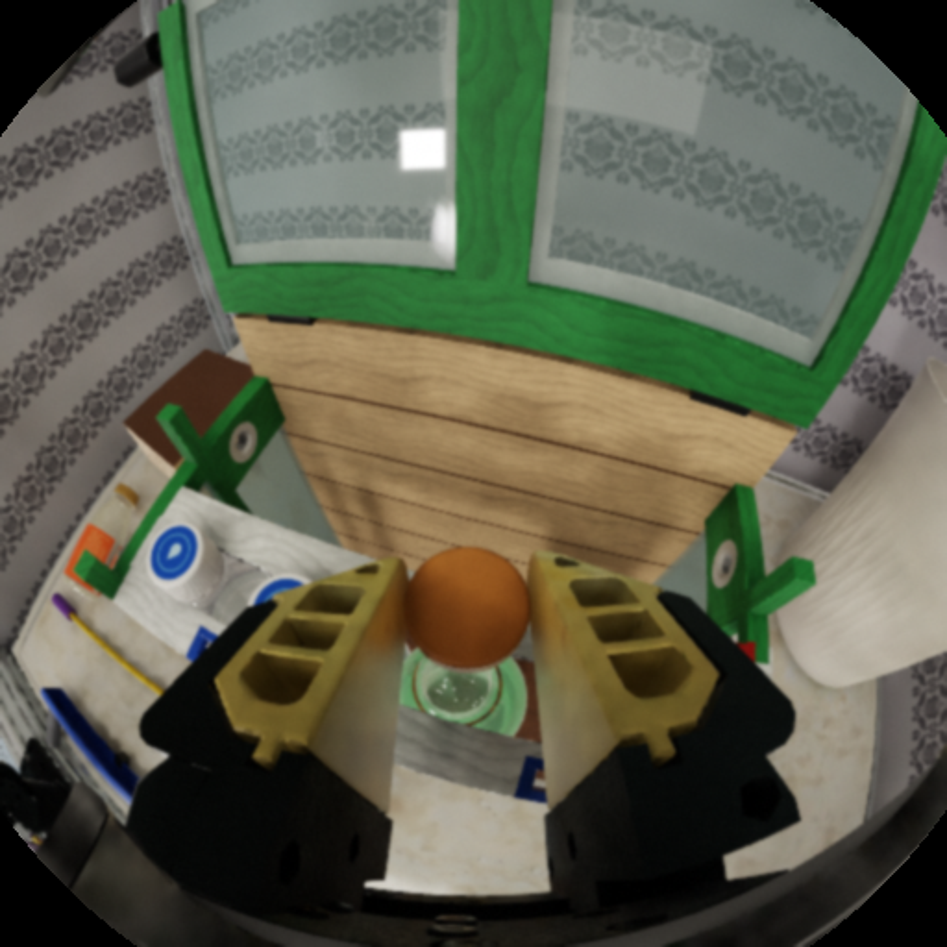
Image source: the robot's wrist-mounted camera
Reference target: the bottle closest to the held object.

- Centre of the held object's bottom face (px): [467, 615]
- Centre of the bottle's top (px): [456, 678]
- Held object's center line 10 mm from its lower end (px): [467, 606]
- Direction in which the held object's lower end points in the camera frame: [0.00, 0.53, 0.85]
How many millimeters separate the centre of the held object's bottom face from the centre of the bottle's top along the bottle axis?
Unclear when looking along the axis: probably 21 to 34 mm. A side view would help.
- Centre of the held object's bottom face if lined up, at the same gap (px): [454, 664]
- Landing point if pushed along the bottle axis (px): [466, 639]
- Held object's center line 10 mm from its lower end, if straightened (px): [468, 602]
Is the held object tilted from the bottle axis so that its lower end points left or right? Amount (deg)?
Right, 1 degree
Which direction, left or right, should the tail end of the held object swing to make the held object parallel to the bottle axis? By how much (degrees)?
Right, 1 degree
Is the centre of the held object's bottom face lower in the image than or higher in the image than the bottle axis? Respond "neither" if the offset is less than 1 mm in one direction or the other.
Higher
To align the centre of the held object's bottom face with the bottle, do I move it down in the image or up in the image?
Down
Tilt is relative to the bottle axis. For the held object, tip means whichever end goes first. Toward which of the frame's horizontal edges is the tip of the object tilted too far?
Toward the top edge
